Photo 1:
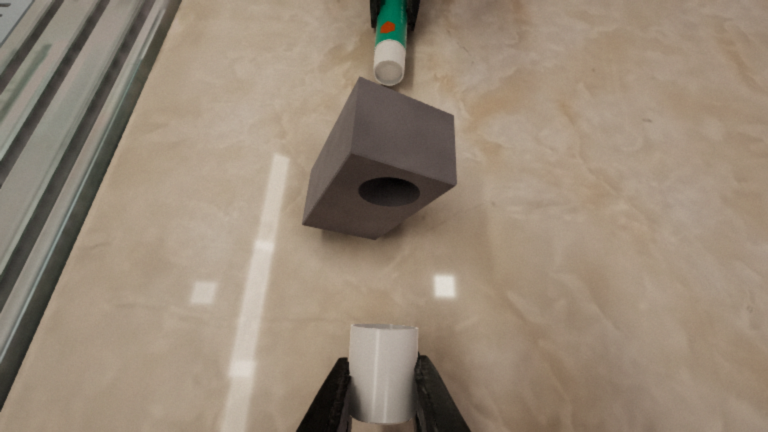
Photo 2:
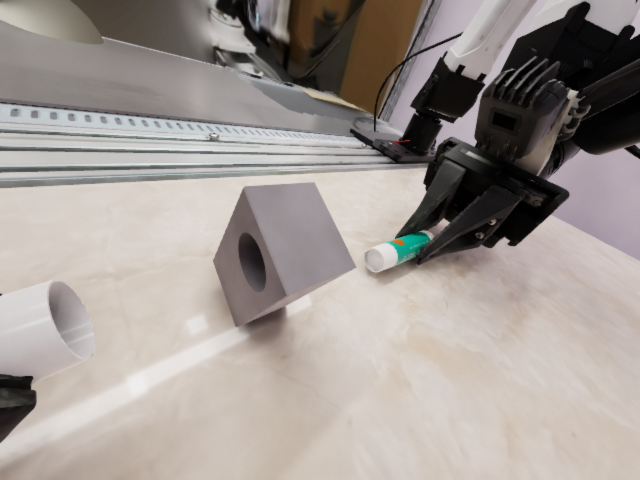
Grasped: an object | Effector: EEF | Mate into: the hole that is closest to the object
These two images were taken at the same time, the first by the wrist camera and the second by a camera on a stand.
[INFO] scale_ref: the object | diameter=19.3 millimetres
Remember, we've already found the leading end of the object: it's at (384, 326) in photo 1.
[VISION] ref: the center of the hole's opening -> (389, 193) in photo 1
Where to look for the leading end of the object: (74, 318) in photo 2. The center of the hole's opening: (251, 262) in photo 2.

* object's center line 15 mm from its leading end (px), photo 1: (382, 383)
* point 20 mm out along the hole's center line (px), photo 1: (386, 249)
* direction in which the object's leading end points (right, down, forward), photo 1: [0.04, -0.96, 0.26]
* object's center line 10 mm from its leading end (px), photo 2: (7, 343)
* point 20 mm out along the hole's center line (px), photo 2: (184, 281)
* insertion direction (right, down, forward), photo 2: [0.76, -0.20, 0.62]
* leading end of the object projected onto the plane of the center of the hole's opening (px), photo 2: (251, 267)
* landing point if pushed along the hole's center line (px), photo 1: (391, 195)
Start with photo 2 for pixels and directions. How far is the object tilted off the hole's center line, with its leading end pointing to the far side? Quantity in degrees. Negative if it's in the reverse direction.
-6.0
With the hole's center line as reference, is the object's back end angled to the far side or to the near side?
far side
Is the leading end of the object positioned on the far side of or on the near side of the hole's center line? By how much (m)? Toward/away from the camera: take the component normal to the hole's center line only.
0.0007 m to the far side
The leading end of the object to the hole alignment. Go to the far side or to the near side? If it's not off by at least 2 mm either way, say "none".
none
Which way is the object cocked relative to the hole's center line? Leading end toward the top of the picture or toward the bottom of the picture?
up
